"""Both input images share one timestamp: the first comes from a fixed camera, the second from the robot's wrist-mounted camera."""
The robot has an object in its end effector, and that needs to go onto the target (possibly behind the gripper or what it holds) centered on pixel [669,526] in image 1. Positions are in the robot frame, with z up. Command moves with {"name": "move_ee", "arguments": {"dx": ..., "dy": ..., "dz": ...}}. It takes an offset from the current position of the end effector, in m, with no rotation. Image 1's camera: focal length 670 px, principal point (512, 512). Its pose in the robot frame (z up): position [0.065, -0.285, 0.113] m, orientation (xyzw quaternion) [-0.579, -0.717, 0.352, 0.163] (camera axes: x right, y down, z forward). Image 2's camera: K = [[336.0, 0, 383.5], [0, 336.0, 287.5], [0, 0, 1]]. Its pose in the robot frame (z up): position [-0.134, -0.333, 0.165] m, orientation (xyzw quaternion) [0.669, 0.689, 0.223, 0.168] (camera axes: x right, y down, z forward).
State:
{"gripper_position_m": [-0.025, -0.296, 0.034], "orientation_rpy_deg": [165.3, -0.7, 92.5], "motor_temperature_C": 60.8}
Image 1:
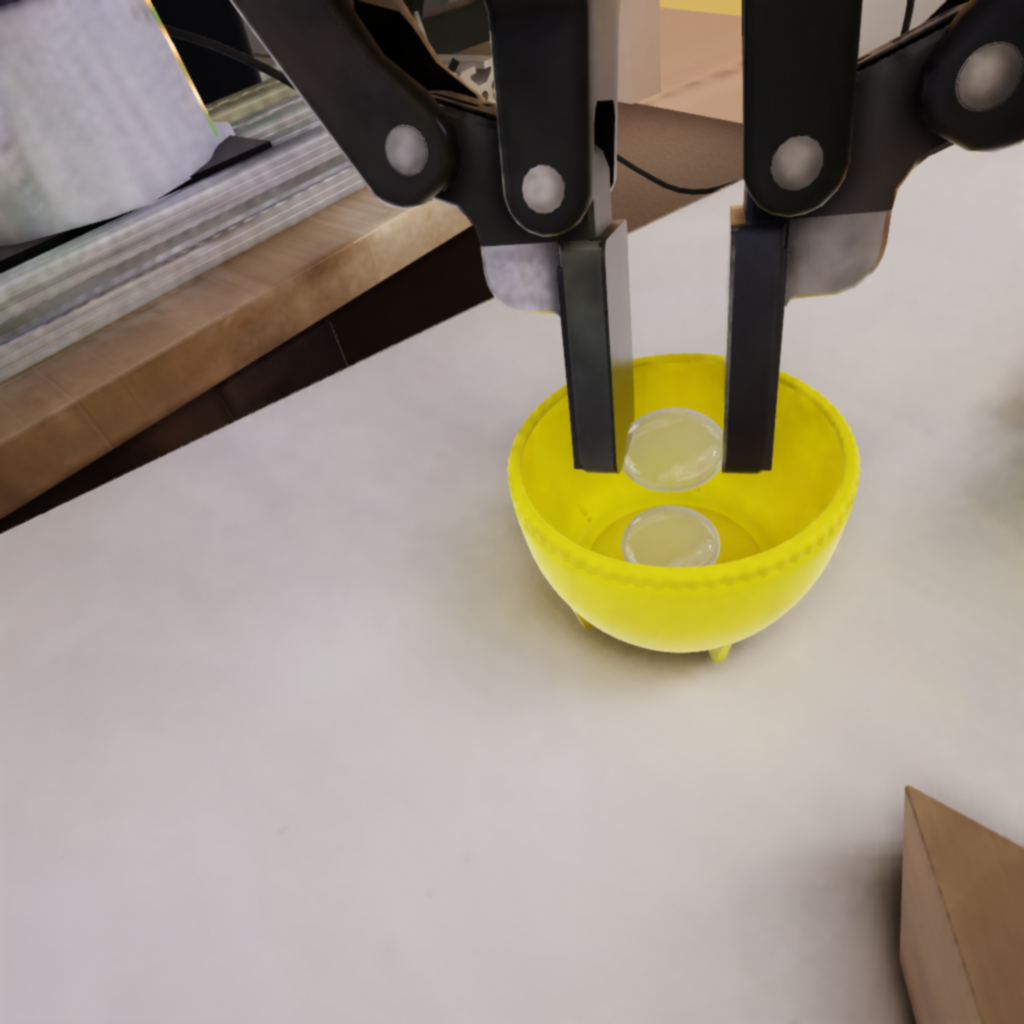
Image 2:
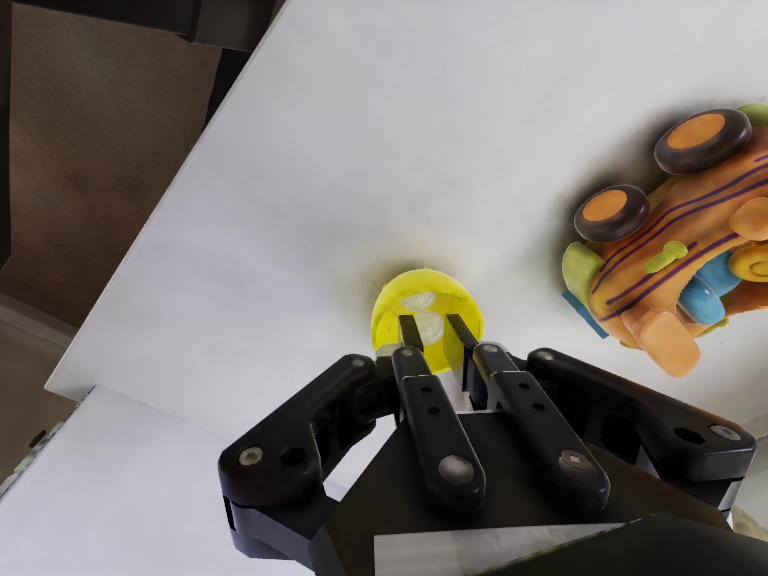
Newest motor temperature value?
60.8 C
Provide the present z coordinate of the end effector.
0.034
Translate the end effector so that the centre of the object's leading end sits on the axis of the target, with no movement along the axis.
{"name": "move_ee", "arguments": {"dx": -0.002, "dy": -0.001, "dz": 0.000}}
